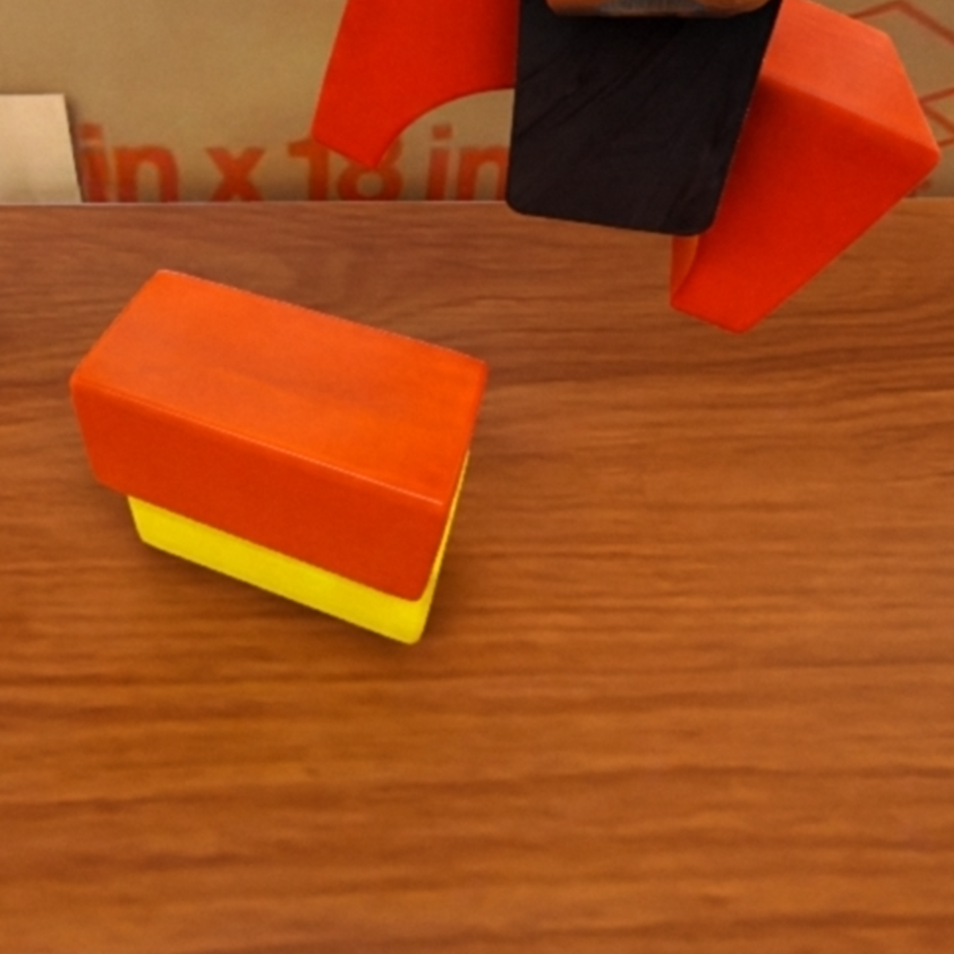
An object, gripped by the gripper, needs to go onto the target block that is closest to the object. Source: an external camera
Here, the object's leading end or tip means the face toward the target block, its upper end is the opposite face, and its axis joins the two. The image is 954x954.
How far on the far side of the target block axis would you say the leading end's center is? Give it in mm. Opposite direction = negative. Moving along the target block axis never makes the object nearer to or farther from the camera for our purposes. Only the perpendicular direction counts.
17.5

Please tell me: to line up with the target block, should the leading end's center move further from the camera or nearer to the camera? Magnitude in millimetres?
nearer, 17.5 mm

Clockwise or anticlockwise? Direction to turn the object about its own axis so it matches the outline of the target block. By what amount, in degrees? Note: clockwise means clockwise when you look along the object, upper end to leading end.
0°

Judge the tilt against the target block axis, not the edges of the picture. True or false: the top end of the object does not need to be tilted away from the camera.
False

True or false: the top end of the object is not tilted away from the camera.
True

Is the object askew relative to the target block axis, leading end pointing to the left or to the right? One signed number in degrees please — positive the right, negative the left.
-14

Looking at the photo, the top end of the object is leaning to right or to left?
right

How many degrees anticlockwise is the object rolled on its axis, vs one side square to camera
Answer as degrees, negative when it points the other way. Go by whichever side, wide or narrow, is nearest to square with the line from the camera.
9

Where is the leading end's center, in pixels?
[533, 177]

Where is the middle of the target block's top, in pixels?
[282, 367]

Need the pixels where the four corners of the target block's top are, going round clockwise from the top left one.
[158, 262], [494, 356], [453, 513], [61, 379]

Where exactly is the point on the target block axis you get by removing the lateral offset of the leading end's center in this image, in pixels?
[279, 225]

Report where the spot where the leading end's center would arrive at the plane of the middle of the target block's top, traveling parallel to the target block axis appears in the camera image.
[495, 317]

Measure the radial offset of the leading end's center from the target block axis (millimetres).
36.8 mm
